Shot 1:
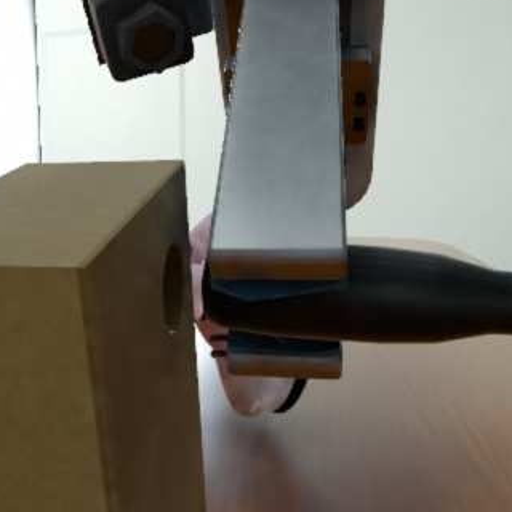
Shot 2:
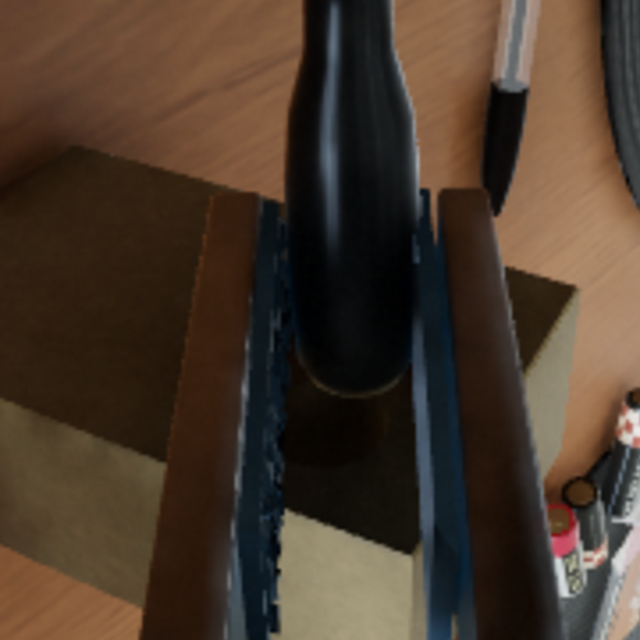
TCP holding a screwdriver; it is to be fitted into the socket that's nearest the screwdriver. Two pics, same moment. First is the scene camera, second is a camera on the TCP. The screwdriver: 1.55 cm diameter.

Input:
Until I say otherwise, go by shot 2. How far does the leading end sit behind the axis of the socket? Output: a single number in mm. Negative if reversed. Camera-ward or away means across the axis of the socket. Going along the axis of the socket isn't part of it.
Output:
+2
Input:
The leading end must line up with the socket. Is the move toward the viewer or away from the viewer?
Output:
toward
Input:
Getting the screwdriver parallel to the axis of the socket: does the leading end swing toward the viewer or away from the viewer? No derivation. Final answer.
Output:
away
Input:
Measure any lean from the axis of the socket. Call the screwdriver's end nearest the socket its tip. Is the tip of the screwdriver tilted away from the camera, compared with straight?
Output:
No
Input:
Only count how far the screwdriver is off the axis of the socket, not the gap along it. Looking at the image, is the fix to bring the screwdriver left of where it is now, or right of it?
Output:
The fix is to bring it left.
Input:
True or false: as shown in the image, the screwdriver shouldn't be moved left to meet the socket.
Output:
False
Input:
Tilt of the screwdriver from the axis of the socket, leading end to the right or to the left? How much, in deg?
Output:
0 deg
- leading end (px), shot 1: [202, 283]
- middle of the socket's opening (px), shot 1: [174, 287]
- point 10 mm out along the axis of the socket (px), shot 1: [230, 288]
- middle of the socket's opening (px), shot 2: [324, 421]
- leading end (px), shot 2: [356, 374]
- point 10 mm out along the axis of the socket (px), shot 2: [322, 361]
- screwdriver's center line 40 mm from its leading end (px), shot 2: [349, 83]
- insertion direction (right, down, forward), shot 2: [0.02, 0.78, 0.63]
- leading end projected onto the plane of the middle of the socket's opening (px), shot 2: [356, 409]
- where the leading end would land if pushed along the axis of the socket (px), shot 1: [168, 282]
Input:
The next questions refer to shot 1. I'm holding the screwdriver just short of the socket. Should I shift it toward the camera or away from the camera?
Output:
I should shift it away from the camera.
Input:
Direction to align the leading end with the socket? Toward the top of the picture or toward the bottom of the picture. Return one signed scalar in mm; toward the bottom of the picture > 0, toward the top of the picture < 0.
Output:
+1
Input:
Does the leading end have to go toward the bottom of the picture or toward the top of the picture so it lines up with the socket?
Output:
down
